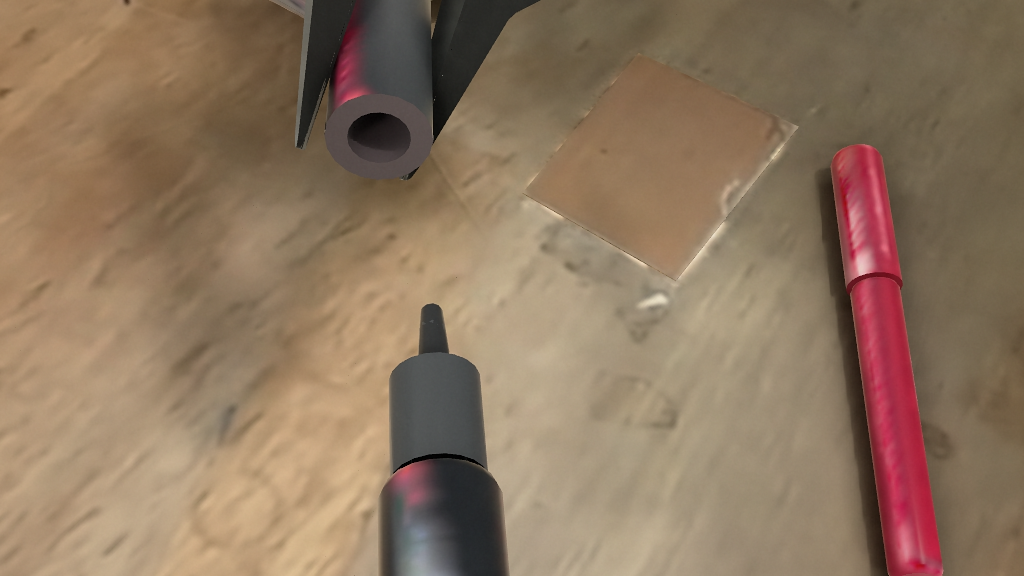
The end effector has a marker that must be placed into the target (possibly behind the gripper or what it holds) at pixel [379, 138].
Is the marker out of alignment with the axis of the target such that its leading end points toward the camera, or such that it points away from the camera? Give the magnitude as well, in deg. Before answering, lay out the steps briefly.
If it were straight, the marker would be seen about 47° from end-on
It's seen about 48° from end-on
Its back end leans 48 - 47 = 1° away from the camera, so its leading end points toward the camera
Answer: Toward, 1 degree

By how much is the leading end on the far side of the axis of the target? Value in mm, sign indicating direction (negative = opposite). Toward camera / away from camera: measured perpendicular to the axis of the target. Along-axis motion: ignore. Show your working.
Leading end at [431, 309], target at [379, 138]
Gap along the axis ≈ 23.4 mm
Pushed straight in, it lands at [429, 195]
Its miss has a component of 56.4 px away from the camera
Scale that way ≈ 5.31 px/mm
Offset = 56.4 / 5.31 = 10.6 mm
Answer: 10.6

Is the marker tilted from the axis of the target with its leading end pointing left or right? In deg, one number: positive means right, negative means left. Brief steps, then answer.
Leading end at [431, 309]
30 mm back along its center line: [440, 500]
If it were straight, that would be at [433, 497]
The difference has a component of 6.8 px right
At about 8.6 px/mm, that's 6.8 / 8.6 = 0.8 mm
Its back end leans asin(0.8 / 30) = 2° that way, so its leading end points left
Answer: -2

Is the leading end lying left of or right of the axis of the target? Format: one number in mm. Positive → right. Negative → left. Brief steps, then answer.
Leading end at [431, 309], target at [379, 138]
Gap along the axis ≈ 23.4 mm
Pushed straight in, it lands at [429, 195]
Its miss has a component of 51.5 px right
Scale that way ≈ 6.87 px/mm
Offset = 51.5 / 6.87 = 7.5 mm
Answer: 7.5
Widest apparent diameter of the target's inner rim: 64 px
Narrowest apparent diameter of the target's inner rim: 50 px
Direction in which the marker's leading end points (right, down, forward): [-0.08, -0.73, 0.68]
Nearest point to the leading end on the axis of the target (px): [374, 251]
